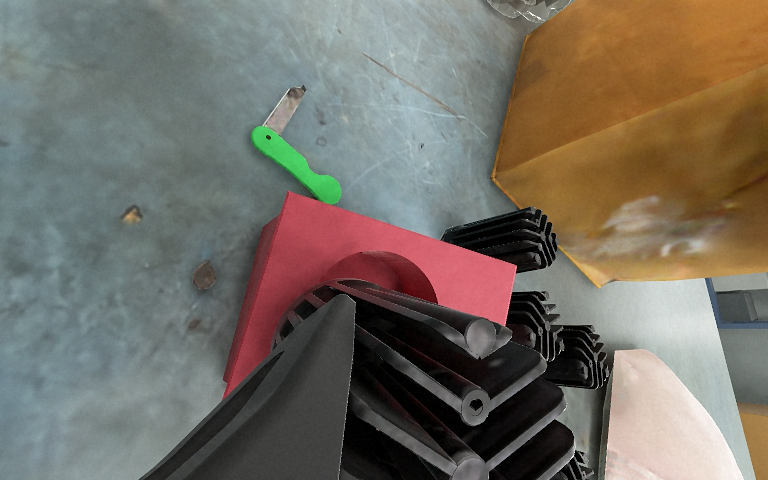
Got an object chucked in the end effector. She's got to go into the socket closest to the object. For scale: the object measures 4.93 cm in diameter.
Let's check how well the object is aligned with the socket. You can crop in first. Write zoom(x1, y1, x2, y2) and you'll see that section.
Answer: zoom(40, 70, 450, 480)
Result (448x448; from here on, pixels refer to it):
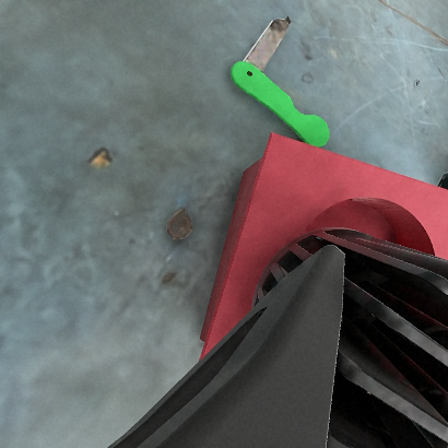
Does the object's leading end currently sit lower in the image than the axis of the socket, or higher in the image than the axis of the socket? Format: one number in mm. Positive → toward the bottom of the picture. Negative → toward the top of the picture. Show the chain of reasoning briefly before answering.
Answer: Leading end at (332, 304), socket at (367, 274)
Gap along the axis ≈ 4.2 mm
Pushed straight in, it lands at (330, 301)
Its miss has a component of 24.7 px toward the bottom of the picture
Scale that way ≈ 3.02 px/mm
Offset = 24.7 / 3.02 = 8.2 mm
So: 8.2
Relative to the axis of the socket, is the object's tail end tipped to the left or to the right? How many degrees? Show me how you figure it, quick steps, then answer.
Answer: Leading end at (332, 304)
50 mm back along its center line: (392, 367)
If it were straight, that would be at (385, 369)
The difference has a component of 6.9 px to the right
At about 4.98 px/mm, that's 6.9 / 4.98 = 1.4 mm
Its tail end leans asin(1.4 / 50) = 2° that way, so its leading end points to the left
So: 2° right
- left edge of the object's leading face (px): (251, 311)
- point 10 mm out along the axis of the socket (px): (376, 279)
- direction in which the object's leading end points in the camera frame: [-0.34, 0.07, 0.94]
